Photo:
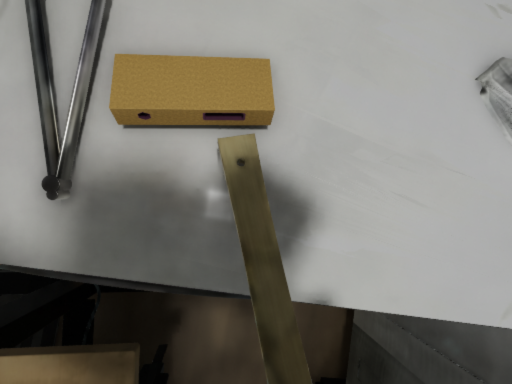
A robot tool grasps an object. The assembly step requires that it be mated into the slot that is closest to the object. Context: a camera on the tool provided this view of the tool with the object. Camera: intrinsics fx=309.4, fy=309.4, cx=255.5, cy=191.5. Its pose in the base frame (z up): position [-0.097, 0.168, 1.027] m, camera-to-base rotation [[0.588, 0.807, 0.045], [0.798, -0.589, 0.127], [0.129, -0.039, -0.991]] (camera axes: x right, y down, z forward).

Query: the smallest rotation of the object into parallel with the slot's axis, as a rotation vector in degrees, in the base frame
[4, 2, -7]
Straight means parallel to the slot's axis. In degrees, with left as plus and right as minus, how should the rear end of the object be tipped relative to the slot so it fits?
+8°
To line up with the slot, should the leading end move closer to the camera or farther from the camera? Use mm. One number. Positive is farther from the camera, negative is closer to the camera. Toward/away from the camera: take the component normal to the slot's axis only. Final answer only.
+3.9
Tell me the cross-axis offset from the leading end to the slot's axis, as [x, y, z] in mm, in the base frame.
[-2.9, -6.5, -4.1]
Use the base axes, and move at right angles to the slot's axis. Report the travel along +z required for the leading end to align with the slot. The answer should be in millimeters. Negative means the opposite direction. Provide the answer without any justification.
-4.1
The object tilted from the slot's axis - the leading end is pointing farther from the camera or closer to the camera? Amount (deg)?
farther, 4°
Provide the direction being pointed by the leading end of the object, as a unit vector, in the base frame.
[-0.83, 0.41, -0.37]
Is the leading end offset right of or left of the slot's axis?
right
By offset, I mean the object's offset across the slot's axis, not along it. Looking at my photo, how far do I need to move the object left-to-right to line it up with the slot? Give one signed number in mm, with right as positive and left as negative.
-7.3 mm
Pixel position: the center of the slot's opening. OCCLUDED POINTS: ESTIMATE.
[224, 116]
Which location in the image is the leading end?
[236, 137]
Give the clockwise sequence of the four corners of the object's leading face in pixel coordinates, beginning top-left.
[217, 136], [254, 132], [253, 138], [217, 142]
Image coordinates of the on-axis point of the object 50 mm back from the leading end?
[251, 206]
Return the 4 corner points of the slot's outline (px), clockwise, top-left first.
[204, 112], [244, 113], [243, 120], [204, 119]
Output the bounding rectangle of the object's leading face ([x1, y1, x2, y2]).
[217, 132, 254, 142]
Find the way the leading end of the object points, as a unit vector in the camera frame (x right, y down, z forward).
[-0.21, -0.90, 0.39]
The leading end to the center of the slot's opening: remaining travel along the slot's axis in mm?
18.7 mm
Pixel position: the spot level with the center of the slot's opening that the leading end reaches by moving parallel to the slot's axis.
[234, 113]
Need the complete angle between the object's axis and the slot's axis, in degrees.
9°
